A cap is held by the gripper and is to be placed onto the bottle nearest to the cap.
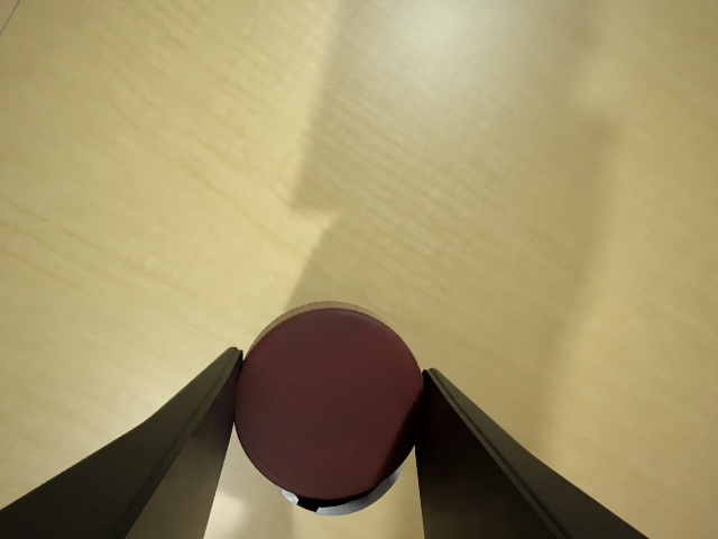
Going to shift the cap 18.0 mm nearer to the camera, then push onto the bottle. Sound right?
Not yet. That move goes the wrong way. Tilt the cap's back end 3 degrees further from the camera, pivoting on its leading end. Move the cap 18.0 mm further from the camera. Then push it straight on.

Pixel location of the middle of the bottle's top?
[336, 447]

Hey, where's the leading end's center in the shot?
[328, 389]

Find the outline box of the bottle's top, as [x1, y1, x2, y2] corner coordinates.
[263, 377, 407, 516]

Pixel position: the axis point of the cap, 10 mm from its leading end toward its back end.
[331, 403]

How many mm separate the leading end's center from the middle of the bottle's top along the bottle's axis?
8.3 mm

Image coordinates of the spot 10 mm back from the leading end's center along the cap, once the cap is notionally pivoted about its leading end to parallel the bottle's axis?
[331, 405]

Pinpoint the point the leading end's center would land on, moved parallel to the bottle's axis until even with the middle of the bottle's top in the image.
[327, 378]
